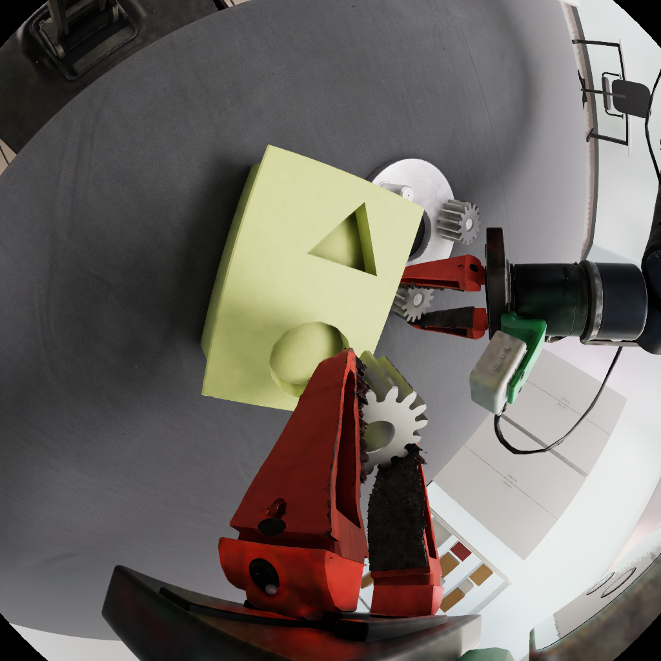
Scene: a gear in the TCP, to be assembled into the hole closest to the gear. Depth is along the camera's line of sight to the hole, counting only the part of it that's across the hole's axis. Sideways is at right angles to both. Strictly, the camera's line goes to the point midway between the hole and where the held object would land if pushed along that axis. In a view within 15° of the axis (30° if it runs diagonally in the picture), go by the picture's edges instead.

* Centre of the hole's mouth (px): (311, 361)
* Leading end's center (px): (352, 396)
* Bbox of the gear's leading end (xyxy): [300, 350, 399, 433]
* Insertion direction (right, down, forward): [-0.27, -0.32, 0.91]
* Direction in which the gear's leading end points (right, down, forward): [-0.25, -0.40, 0.88]
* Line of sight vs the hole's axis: 28°
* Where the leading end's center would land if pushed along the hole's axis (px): (328, 358)
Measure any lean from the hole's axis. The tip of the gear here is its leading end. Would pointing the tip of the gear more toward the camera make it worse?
Yes
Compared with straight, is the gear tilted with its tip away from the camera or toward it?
It's tilted with its tip toward the camera.
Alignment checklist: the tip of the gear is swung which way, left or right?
right
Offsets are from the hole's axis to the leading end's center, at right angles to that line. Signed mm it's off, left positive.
-8.2 mm
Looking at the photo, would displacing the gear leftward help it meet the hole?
Yes
